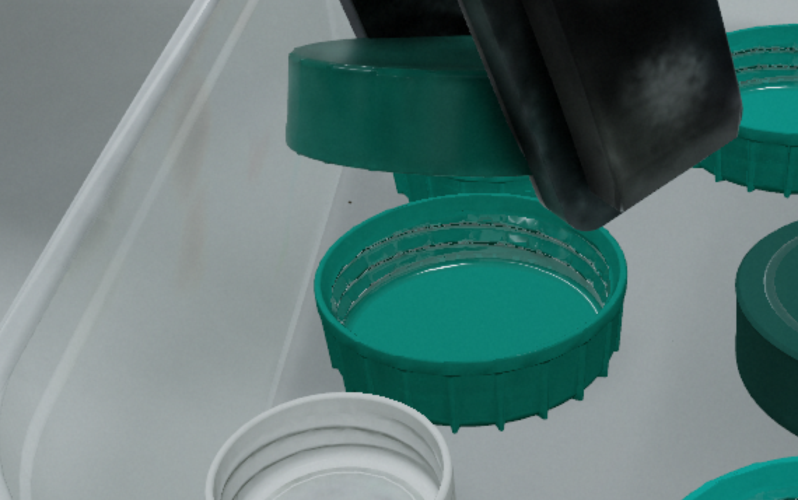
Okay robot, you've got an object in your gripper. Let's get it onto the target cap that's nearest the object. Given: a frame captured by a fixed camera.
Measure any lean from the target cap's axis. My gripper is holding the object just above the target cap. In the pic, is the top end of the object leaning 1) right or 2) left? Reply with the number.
1
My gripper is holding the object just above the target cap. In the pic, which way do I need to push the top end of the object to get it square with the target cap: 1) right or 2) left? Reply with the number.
2
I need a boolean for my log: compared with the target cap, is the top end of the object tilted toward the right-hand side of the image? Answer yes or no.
yes
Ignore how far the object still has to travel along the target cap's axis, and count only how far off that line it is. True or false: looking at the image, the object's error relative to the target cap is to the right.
True
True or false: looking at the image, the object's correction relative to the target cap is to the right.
False
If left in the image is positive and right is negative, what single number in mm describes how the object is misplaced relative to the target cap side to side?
-0.8 mm
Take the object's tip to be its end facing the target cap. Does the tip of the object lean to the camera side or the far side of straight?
It leans to the camera side, by 18°.
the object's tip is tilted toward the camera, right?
yes
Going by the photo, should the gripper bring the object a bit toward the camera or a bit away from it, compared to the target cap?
A bit away from the camera, 7.7 mm.
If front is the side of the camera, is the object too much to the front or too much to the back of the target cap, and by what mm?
Too much to the front, 7.7 mm.
